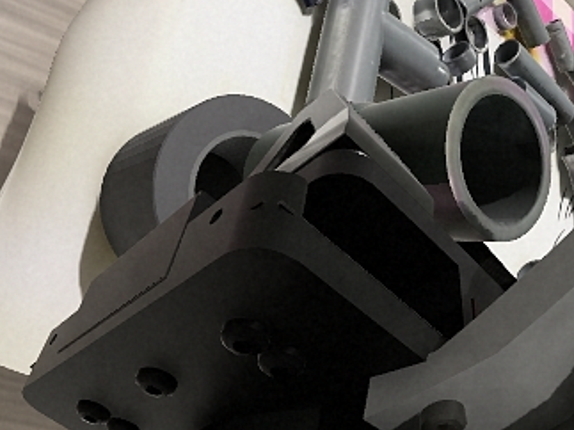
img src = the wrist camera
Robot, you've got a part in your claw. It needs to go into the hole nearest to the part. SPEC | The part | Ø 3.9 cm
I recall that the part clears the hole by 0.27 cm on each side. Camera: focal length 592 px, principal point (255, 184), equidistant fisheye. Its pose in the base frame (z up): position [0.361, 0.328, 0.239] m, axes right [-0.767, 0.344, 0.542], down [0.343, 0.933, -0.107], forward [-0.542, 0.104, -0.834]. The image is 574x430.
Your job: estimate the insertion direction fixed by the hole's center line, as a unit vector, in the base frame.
[0.00, 0.00, -1.00]

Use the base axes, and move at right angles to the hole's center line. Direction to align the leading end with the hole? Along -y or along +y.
+y

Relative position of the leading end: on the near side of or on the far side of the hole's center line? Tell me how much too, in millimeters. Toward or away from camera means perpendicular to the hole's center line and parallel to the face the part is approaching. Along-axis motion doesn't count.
far side, 2.9 mm

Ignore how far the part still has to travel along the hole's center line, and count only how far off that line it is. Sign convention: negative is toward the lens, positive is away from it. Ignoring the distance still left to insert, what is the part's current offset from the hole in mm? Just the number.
2.9

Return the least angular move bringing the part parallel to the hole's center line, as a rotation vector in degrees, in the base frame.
[1, -8, 0]

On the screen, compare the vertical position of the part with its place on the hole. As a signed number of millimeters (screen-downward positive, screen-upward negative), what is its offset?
-1.9 mm

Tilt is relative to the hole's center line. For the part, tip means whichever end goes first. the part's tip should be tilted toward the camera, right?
yes

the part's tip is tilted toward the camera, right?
no

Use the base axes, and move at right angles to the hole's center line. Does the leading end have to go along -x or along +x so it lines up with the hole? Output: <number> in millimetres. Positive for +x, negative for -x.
3.2

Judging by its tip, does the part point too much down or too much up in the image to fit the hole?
up

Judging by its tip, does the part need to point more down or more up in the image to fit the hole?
down
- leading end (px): (295, 180)
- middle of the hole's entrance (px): (248, 194)
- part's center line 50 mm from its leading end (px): (391, 170)
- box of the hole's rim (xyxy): [194, 135, 296, 254]
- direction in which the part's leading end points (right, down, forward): [-0.44, 0.05, 0.90]
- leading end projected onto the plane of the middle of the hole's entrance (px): (254, 188)
